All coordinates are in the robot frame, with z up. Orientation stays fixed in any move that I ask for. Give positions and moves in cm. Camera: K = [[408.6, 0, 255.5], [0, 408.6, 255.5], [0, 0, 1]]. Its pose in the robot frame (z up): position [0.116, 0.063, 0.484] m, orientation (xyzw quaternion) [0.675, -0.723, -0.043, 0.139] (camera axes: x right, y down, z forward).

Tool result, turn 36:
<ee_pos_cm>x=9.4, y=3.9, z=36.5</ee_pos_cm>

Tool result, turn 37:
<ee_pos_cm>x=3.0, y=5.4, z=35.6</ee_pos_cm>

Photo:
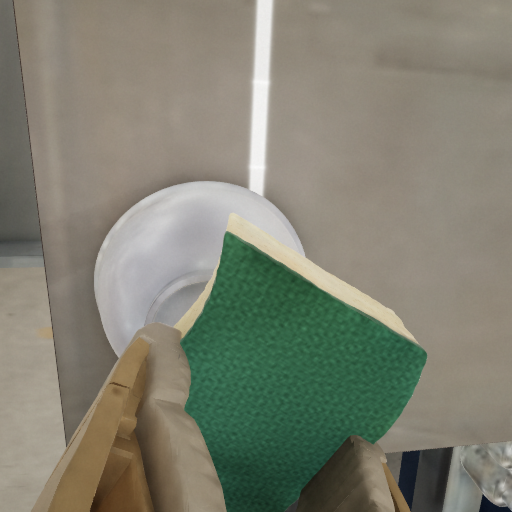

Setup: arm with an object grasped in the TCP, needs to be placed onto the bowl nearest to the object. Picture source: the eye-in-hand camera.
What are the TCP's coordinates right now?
x=3.0, y=5.4, z=35.6
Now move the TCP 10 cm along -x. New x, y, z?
x=-7.0, y=5.4, z=35.6
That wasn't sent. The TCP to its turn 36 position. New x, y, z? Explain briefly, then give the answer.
Now at x=3.0, y=5.4, z=35.6
Move by x=6.4, y=-1.5, z=0.9
x: 3.0 + 6.4 = 9.4
y: 5.4 - 1.5 = 3.9
z: 35.6 + 0.9 = 36.5
=> x=9.4, y=3.9, z=36.5
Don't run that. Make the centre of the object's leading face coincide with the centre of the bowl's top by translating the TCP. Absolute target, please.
x=3.4, y=6.6, z=32.5
